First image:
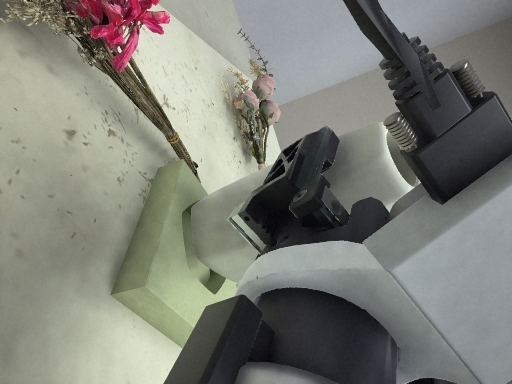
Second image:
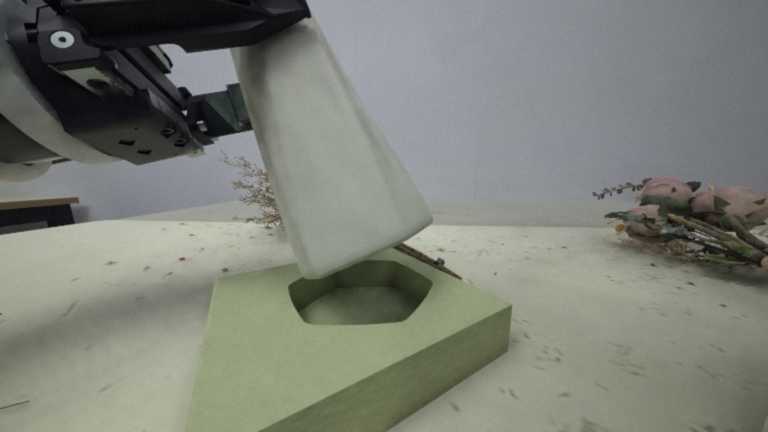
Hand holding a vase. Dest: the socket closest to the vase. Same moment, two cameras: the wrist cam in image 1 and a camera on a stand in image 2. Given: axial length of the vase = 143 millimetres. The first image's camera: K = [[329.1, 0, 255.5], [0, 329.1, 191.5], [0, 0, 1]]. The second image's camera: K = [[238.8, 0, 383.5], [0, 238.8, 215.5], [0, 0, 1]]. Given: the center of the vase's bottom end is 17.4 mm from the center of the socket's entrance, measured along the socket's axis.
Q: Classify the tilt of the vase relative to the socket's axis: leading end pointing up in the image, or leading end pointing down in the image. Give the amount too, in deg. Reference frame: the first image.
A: Down, 5 degrees
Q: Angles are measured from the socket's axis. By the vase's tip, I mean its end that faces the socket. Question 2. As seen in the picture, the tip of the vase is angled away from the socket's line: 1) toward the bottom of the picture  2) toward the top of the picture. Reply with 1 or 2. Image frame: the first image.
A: 1
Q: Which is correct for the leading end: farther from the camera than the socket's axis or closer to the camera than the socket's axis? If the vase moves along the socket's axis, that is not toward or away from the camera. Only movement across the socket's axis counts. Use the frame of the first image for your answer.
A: Farther
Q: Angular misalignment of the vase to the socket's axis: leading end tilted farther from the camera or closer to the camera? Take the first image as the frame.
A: Farther
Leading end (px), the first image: [228, 234]
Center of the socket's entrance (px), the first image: [207, 244]
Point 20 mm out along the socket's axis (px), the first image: [230, 238]
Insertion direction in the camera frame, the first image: [-0.92, 0.29, 0.27]
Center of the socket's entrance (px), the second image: [361, 283]
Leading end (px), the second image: [369, 250]
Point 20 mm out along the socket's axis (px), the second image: [360, 247]
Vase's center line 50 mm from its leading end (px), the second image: [332, 164]
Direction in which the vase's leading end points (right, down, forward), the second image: [0.40, 0.91, -0.03]
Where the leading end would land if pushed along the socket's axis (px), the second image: [370, 281]
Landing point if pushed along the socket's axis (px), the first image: [208, 239]
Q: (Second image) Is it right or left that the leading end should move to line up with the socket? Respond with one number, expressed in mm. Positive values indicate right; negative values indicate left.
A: -4.9
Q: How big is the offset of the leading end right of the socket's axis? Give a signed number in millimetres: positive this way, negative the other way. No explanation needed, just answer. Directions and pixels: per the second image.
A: +4.9
